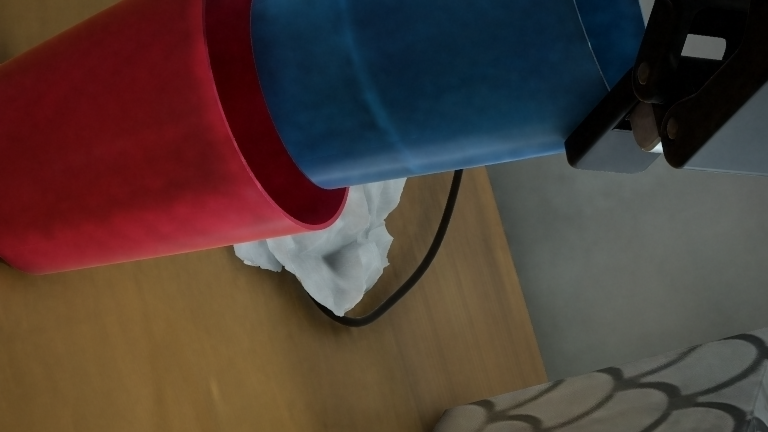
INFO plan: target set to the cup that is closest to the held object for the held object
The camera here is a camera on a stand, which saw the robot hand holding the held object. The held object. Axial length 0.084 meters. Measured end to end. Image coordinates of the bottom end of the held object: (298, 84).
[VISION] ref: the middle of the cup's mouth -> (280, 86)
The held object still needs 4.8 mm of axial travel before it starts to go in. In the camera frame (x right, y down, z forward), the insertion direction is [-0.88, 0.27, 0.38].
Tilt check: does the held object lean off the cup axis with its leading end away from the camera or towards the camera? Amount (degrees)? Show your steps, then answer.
Leading end at (298, 84)
50 mm back along its center line: (478, 27)
If it were straight, that would be at (473, 26)
The difference has a component of 4.6 px away from the camera
At about 1.3 px/mm, that's 4.6 / 1.3 = 3.5 mm
Its tail end leans asin(3.5 / 50) = 4° that way, so its leading end points towards the camera
So: towards, 4 degrees
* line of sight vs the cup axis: 66 degrees
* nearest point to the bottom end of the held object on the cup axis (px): (296, 81)
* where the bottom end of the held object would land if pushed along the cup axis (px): (282, 89)
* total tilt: 4 degrees
